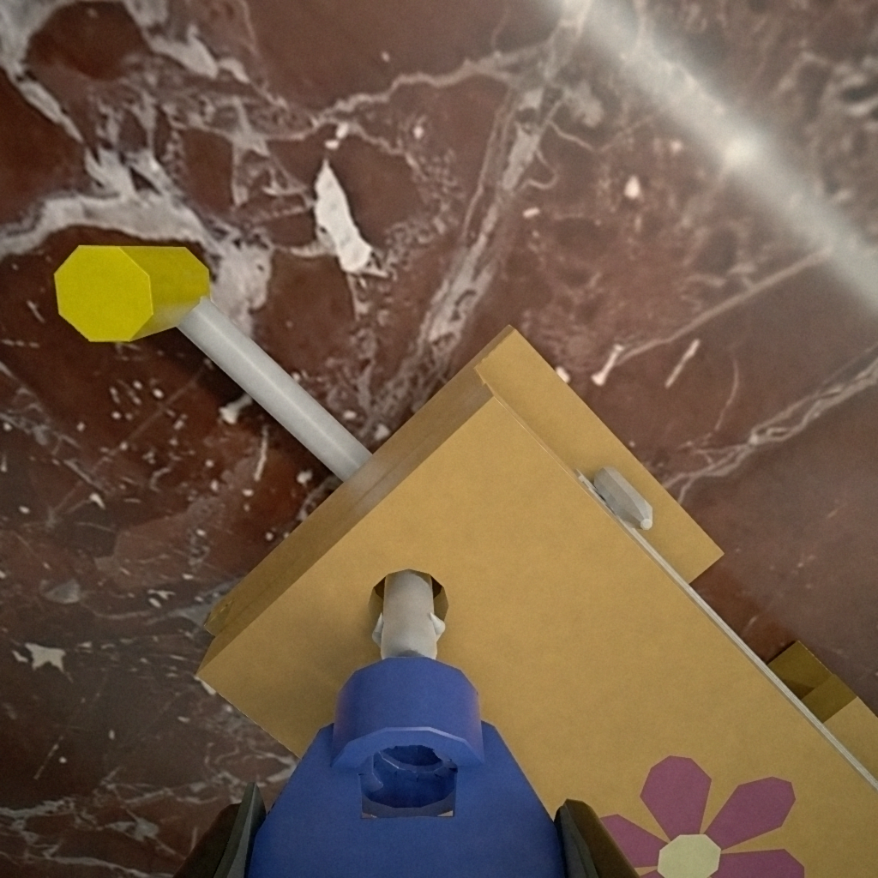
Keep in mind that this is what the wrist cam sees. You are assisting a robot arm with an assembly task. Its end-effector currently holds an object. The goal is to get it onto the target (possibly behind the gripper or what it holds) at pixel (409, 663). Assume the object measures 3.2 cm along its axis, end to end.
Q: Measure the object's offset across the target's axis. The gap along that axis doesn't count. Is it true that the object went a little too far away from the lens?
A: Yes

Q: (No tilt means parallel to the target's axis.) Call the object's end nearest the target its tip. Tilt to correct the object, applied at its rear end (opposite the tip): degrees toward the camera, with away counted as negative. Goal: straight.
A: 16°

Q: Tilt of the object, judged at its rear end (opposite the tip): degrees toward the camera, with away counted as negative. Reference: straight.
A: -16°

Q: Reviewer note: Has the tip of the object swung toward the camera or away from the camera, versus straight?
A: The tip has swung 16° toward the camera.
